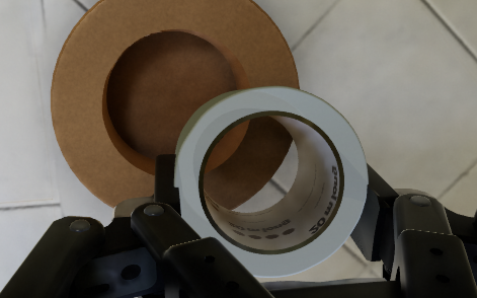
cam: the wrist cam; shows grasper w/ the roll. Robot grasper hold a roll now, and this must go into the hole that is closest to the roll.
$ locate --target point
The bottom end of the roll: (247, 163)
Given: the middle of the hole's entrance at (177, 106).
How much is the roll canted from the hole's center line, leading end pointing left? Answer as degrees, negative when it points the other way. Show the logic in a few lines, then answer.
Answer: Leading end at (247, 163)
30 mm back along its center line: (260, 174)
If it were straight, that would be at (267, 185)
The difference has a component of 7.1 px left
At about 2.99 px/mm, that's 7.1 / 2.99 = 2.4 mm
Its tail end leans asin(2.4 / 30) = 5° that way, so its leading end points right
Final answer: -5

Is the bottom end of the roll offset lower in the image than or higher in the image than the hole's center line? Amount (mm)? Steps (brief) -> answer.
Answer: Leading end at (247, 163), hole at (177, 106)
Gap along the axis ≈ 5.8 mm
Pushed straight in, it lands at (244, 159)
Its miss has a component of 53.8 px down in the image
Scale that way ≈ 2.5 px/mm
Offset = 53.8 / 2.5 = 21.5 mm
Final answer: Lower, 21.5 mm

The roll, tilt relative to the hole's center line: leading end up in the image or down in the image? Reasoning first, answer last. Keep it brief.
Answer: Leading end at (247, 163)
30 mm back along its center line: (260, 174)
If it were straight, that would be at (267, 185)
The difference has a component of 10.1 px up in the image
At about 2.94 px/mm, that's 10.1 / 2.94 = 3.4 mm
Its tail end leans asin(3.4 / 30) = 7° that way, so its leading end points down in the image
Final answer: Down

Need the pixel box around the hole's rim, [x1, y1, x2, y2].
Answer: [102, 29, 251, 179]

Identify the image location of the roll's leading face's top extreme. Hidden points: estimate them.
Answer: (248, 89)

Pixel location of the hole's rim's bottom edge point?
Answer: (177, 179)

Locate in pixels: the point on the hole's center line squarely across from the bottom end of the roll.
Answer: (179, 108)
